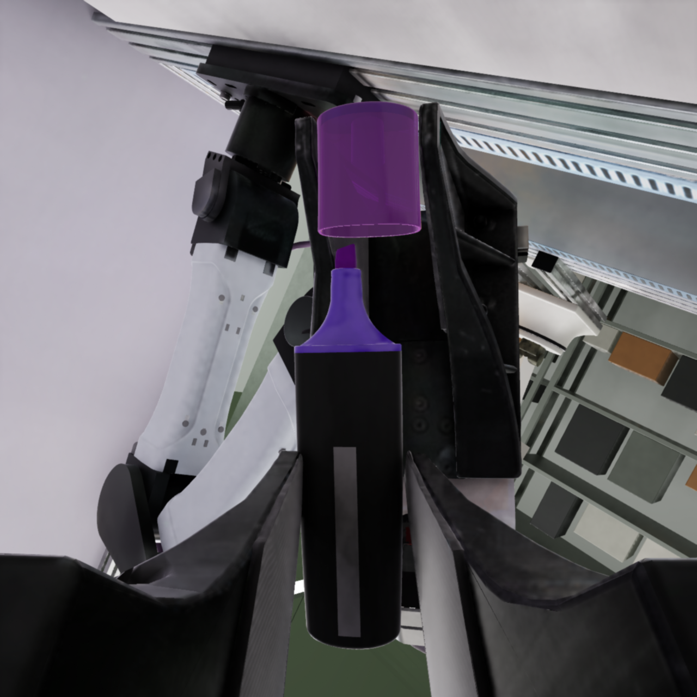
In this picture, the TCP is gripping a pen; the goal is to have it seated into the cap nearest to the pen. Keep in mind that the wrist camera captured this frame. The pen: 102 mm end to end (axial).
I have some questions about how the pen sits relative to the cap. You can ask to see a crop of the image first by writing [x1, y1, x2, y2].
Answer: [240, 160, 480, 400]
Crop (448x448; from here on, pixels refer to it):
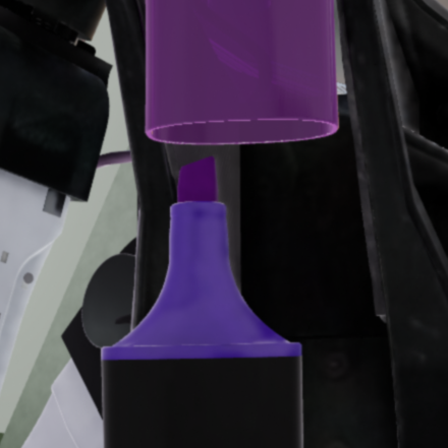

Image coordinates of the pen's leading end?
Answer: x=197, y=156

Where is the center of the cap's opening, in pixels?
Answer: x=241, y=132

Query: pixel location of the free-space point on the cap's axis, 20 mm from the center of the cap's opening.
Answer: x=244, y=274

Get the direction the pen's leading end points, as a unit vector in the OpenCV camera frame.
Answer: [-0.02, -1.00, 0.00]

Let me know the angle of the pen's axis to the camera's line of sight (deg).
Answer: 80

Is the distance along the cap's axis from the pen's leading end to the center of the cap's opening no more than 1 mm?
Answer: No

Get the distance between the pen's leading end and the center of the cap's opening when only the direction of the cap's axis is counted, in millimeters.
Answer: 3.8

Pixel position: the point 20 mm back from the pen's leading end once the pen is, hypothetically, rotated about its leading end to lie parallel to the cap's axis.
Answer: x=200, y=302

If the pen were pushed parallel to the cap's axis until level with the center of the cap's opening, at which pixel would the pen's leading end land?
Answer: x=197, y=129

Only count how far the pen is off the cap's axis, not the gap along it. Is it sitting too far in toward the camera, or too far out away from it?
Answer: Too far in toward the camera

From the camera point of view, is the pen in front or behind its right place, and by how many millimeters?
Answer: In front, 2.9 mm

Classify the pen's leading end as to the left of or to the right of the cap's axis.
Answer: Left

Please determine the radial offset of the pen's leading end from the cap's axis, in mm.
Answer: 6.8
